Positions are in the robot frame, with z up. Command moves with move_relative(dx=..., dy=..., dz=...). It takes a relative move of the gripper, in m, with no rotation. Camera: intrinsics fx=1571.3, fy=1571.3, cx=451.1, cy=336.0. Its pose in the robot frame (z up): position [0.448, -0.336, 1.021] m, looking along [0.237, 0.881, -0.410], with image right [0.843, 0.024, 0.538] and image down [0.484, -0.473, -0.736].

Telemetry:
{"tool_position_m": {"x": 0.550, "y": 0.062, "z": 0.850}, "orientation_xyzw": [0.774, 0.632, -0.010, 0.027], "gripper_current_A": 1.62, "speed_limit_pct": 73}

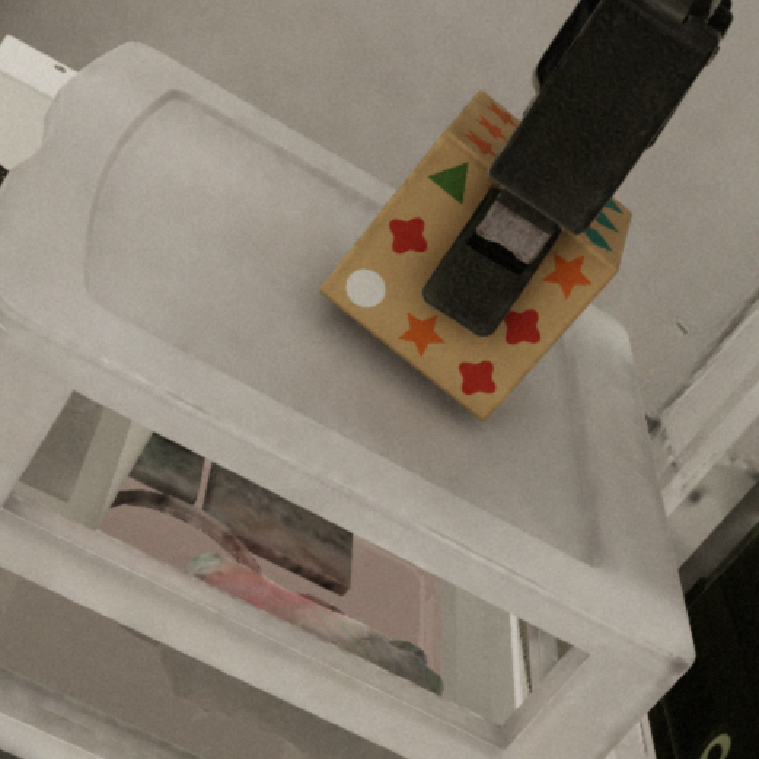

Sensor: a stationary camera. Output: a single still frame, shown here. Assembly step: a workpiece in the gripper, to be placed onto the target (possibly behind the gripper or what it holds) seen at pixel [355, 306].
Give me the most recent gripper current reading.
1.62 A
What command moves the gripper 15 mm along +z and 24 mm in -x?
move_relative(dx=-0.024, dy=0.000, dz=0.015)
